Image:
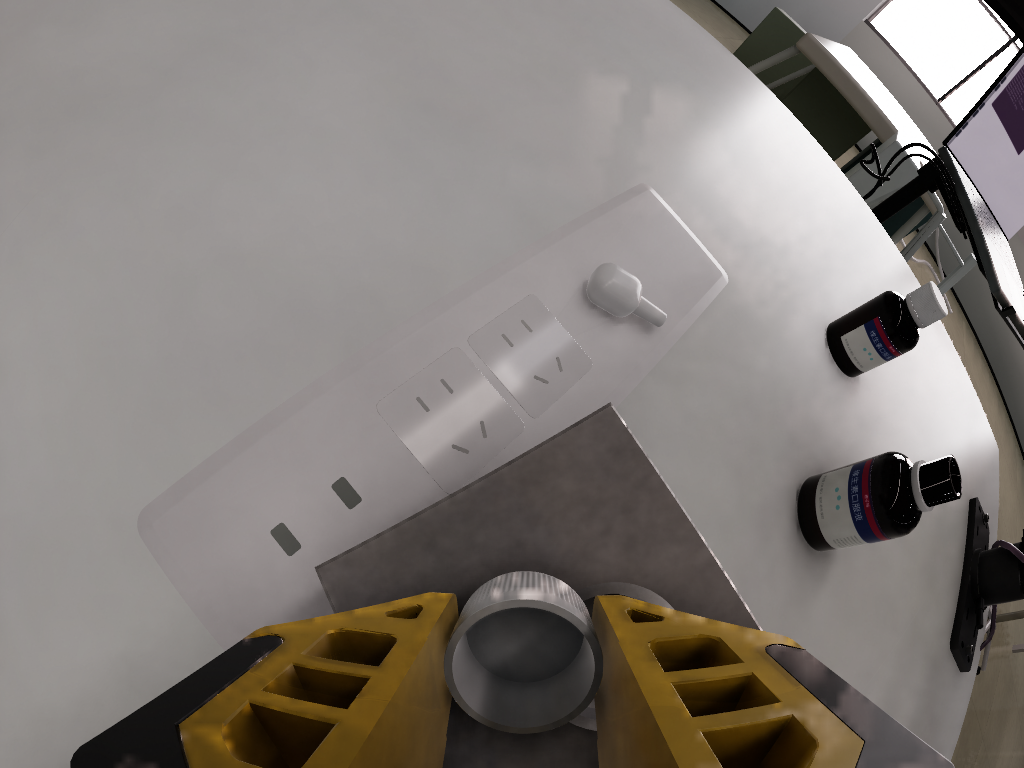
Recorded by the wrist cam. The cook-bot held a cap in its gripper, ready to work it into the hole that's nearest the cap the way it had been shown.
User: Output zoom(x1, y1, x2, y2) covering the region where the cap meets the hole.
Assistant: zoom(370, 218, 920, 768)
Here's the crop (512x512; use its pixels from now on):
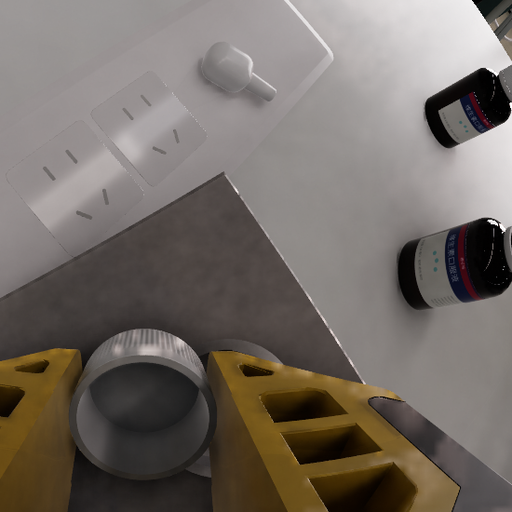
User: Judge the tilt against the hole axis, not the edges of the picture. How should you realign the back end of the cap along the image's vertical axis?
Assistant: Tilt it up
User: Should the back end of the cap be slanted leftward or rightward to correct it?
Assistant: It should be slanted leftward.
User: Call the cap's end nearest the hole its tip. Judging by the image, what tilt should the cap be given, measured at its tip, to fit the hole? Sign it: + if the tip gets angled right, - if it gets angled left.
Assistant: 3°
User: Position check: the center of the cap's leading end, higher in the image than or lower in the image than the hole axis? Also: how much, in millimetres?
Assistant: 7.6 mm higher
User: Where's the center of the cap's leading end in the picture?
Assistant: (144, 383)
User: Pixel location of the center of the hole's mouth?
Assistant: (225, 409)
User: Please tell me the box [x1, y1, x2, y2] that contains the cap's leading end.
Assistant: [84, 327, 204, 434]
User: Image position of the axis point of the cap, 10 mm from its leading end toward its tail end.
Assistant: (143, 401)
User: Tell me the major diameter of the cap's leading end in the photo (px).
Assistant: 121
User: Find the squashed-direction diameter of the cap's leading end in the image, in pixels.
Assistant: 107
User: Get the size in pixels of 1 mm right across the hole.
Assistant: 4.3
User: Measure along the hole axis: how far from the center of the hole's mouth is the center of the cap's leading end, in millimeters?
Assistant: Can't tell exactly from nearly end-on: probably 1 to 14 mm. A look from the side would settle it.
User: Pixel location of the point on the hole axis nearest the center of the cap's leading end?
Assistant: (228, 413)
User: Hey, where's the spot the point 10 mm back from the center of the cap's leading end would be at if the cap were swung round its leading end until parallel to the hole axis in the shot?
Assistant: (140, 387)
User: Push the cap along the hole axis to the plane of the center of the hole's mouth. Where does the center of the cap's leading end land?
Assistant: (146, 381)
